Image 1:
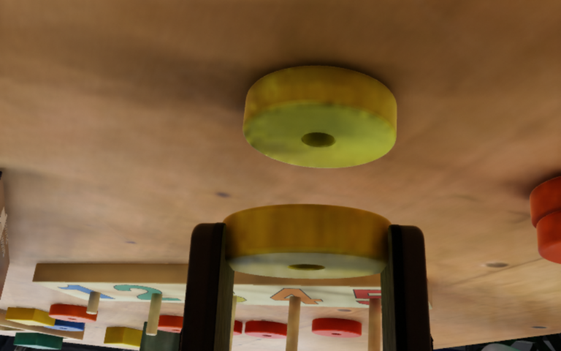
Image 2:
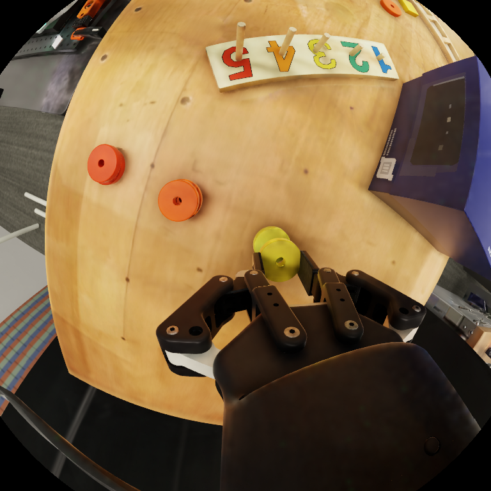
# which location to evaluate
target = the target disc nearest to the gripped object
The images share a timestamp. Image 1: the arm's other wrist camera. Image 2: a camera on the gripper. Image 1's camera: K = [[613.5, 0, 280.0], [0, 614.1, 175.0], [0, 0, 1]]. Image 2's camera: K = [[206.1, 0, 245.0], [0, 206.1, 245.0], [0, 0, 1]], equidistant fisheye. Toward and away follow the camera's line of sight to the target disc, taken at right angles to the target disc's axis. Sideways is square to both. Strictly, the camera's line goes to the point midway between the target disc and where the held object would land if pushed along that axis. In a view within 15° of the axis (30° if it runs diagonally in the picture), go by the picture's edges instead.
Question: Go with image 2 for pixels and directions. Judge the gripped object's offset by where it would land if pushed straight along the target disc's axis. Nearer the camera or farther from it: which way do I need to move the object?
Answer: Nearer the camera.

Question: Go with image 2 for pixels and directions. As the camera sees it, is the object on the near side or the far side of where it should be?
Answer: the far side

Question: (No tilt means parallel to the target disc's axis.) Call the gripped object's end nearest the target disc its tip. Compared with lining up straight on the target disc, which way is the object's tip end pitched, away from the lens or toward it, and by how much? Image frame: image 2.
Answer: Away from the lens, 5°

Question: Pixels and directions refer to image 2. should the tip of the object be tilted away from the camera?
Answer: no
